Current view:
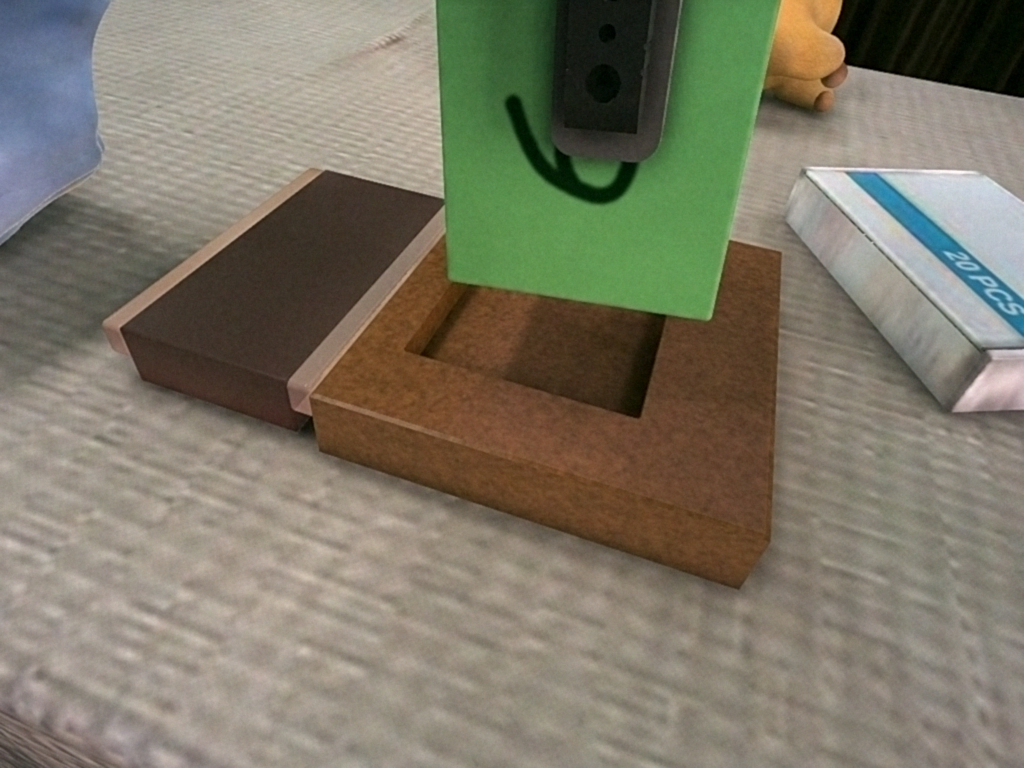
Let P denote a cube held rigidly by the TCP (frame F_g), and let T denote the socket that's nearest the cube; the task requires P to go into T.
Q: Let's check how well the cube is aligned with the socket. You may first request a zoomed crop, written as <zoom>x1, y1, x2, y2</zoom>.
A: <zoom>220, 80, 770, 630</zoom>
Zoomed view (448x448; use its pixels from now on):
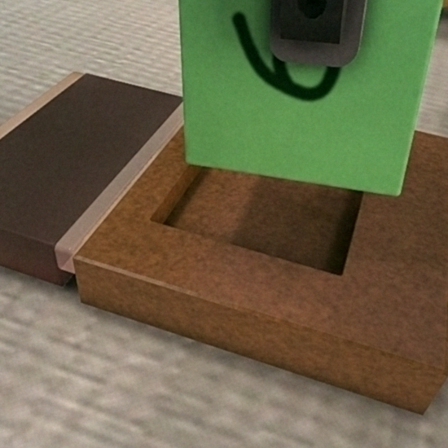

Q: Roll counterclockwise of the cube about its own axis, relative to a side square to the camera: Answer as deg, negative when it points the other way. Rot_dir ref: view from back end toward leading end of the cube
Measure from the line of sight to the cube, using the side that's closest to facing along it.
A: -9

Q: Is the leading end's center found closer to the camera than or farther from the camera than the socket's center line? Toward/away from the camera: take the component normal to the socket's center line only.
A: closer

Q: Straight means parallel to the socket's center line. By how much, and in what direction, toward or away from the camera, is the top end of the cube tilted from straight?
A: 8° away from the camera

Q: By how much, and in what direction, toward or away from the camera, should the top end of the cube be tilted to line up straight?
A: 8° toward the camera

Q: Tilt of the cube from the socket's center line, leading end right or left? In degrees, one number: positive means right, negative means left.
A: 5

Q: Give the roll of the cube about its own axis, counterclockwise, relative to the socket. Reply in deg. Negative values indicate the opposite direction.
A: 0
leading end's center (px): (308, 139)
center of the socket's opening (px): (270, 190)
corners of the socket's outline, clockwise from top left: (217, 126), (371, 165), (342, 276), (148, 220)
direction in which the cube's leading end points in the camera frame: [-0.02, 0.82, 0.57]

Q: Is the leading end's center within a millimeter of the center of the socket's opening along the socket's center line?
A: no
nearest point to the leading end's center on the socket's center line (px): (279, 131)
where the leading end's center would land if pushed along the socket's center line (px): (296, 197)
